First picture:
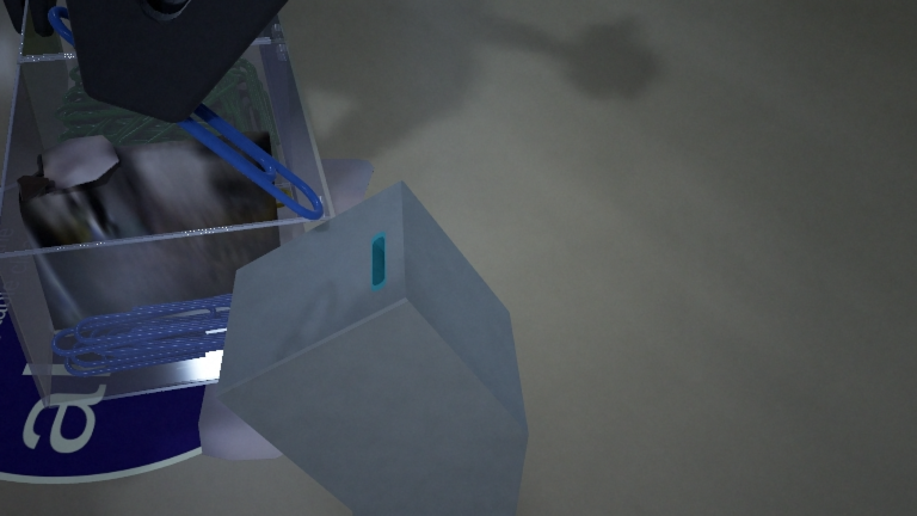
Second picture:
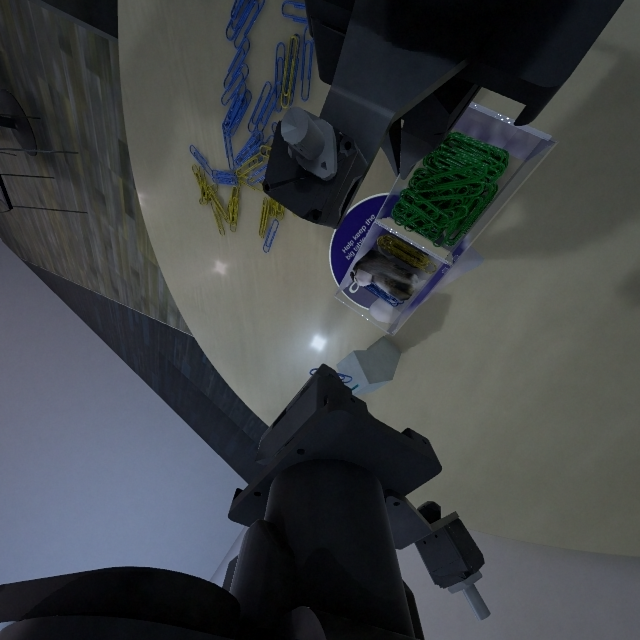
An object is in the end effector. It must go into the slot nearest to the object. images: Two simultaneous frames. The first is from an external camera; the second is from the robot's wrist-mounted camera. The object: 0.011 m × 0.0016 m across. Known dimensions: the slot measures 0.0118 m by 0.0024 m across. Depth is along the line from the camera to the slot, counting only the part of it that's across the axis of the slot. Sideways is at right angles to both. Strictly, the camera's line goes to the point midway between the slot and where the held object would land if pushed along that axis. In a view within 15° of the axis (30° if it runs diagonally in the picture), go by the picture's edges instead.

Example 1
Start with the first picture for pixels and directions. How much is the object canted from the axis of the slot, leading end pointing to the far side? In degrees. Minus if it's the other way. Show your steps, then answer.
If it were straight, the object would be seen about 62° from end-on
It's seen about 74° from end-on
Its rear end leans 74 - 62 = 12° to the far side, so its leading end points to the near side
Final answer: -12
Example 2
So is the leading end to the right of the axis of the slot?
No
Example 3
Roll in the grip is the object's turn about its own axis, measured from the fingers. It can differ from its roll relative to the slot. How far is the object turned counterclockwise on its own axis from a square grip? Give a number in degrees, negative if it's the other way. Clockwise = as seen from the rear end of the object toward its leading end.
-6
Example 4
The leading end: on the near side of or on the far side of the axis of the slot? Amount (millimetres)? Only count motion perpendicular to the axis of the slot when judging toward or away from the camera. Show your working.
The first picture: leading end at (322, 214), slot at (378, 260)
The second picture: leading end at (351, 380), slot at (354, 387)
Let g be the gap along the axis, d the offset away from the first picture's camera, and s the offset to the right in the first picture
s ≈ -1.7 mm
In the first picture it looks 11.9 mm out along the axis: 0.85 g + 0.53 d = 11.9
In the second picture it looks 2.3 mm out along the axis: 0.68 g - 0.54 d - 0.5 s = 2.3
Solving: g = 8.8 mm, d = 8.4 mm
Final answer: 8.4 mm to the far side
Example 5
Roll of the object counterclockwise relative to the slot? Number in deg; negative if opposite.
9
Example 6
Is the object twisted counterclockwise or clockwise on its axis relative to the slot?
Counterclockwise
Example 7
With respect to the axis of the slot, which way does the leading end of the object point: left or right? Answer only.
Right
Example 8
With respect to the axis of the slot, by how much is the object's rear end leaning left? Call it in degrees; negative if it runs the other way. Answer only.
10
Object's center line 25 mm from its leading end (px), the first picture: (197, 119)
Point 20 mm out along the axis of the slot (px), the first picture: (304, 177)
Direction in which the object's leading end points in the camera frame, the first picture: [0.72, 0.57, 0.40]
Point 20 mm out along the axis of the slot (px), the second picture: (340, 390)
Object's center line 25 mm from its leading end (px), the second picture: (332, 375)
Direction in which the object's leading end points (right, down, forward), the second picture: [0.77, 0.33, 0.55]
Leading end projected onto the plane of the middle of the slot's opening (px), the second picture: (356, 379)
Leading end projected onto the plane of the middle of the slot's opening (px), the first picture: (353, 247)
